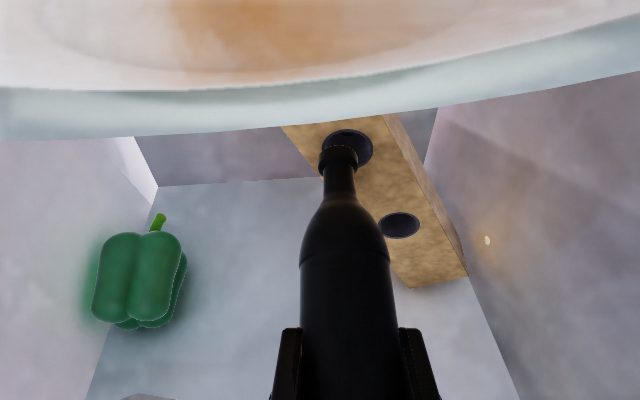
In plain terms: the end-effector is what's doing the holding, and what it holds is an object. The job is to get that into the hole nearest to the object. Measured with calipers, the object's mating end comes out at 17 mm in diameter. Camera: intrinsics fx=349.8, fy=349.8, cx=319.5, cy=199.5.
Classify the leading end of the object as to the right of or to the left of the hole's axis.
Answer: left
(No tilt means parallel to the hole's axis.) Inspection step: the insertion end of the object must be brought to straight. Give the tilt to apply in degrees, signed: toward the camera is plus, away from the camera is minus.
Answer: -9°
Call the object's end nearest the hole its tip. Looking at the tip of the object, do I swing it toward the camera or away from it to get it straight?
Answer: Away
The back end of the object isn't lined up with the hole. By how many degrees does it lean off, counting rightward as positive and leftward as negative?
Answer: +5°
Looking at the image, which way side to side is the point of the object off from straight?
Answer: Left
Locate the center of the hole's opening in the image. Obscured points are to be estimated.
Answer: [347, 150]
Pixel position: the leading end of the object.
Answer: [337, 157]
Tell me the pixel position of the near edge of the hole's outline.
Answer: [348, 131]
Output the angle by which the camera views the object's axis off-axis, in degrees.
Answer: 49°
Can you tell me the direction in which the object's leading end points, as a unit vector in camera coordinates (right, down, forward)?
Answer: [-0.02, -0.83, 0.56]
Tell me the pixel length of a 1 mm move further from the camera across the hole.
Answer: 1.8
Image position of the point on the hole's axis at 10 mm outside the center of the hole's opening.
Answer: [346, 165]
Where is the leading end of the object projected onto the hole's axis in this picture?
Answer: [347, 158]
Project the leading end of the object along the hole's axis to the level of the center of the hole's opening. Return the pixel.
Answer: [337, 149]
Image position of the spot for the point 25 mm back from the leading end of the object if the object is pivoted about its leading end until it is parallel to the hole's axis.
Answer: [335, 199]
